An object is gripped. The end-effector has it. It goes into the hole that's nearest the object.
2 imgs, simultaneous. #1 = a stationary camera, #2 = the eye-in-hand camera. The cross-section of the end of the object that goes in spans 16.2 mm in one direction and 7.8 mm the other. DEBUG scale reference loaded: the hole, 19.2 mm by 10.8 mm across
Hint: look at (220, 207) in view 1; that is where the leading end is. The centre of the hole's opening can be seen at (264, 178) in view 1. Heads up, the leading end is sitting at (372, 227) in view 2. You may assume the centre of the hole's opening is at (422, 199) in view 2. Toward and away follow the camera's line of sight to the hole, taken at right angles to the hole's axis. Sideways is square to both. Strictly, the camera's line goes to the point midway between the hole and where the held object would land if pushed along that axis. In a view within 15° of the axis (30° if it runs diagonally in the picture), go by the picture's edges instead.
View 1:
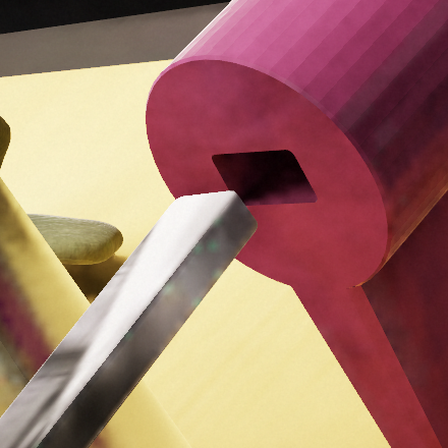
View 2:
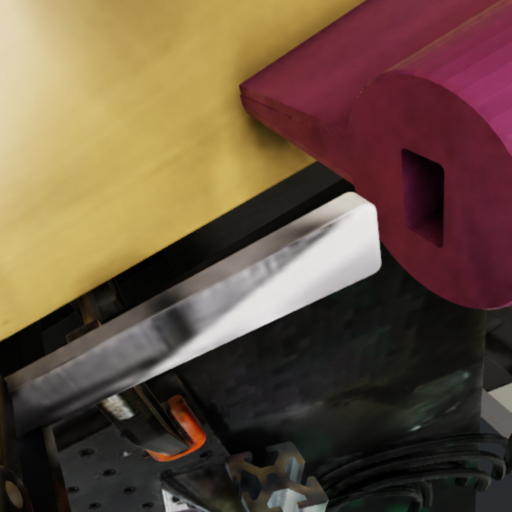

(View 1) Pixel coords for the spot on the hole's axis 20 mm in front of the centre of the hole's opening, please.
(196, 252)
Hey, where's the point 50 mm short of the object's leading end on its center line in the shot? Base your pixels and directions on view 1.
(53, 418)
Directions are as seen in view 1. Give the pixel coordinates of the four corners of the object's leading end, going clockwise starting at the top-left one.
(176, 195), (238, 183), (264, 220), (201, 230)
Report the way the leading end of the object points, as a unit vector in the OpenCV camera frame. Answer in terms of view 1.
[0.51, -0.65, 0.56]
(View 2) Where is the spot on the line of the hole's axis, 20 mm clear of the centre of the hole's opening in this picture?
(317, 254)
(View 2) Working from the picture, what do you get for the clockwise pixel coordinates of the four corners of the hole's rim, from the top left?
(400, 146), (444, 166), (443, 250), (405, 226)
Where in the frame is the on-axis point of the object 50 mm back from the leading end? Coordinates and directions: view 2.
(140, 343)
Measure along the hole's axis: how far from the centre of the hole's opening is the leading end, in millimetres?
10.1 mm
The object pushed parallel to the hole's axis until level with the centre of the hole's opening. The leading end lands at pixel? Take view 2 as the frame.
(428, 197)
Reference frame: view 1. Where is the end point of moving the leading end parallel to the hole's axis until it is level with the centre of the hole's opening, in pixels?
(254, 170)
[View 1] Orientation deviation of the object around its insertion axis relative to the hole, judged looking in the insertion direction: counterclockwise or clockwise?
counterclockwise
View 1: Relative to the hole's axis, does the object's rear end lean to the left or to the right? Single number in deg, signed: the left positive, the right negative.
-4
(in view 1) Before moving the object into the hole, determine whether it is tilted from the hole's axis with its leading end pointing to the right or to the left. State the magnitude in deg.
left, 4°
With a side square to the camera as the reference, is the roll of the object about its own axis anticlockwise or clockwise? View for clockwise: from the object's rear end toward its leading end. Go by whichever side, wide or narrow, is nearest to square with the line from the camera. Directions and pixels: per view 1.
clockwise
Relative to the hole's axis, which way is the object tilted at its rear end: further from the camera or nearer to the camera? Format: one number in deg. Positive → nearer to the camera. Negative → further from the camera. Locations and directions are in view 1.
0
